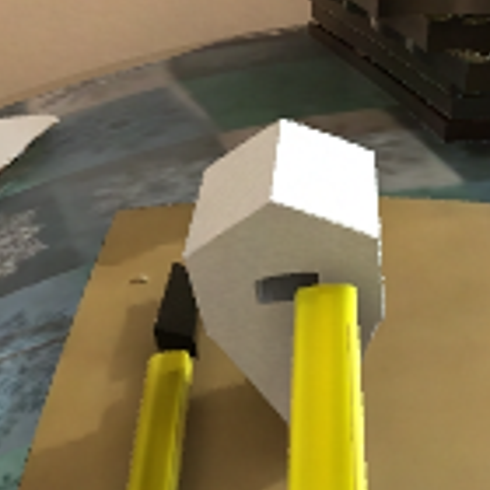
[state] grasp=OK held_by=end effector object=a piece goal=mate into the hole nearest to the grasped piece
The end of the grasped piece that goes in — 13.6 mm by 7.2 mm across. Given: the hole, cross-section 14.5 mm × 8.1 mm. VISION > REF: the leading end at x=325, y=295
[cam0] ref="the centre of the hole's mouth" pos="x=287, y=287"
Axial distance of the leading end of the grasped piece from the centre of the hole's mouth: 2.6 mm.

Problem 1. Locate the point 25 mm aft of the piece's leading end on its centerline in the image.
x=325, y=371
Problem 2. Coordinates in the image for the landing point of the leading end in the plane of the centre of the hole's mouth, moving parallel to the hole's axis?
x=325, y=289
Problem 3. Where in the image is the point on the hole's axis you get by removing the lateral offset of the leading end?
x=286, y=294
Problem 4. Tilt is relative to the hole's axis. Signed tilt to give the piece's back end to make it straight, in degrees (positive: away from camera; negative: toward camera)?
-3.0°
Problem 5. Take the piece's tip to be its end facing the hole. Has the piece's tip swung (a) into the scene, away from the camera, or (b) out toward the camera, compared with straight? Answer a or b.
b
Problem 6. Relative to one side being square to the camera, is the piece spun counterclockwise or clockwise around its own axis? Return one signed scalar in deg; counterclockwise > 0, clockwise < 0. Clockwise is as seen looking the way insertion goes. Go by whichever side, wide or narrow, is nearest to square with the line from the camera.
6.3
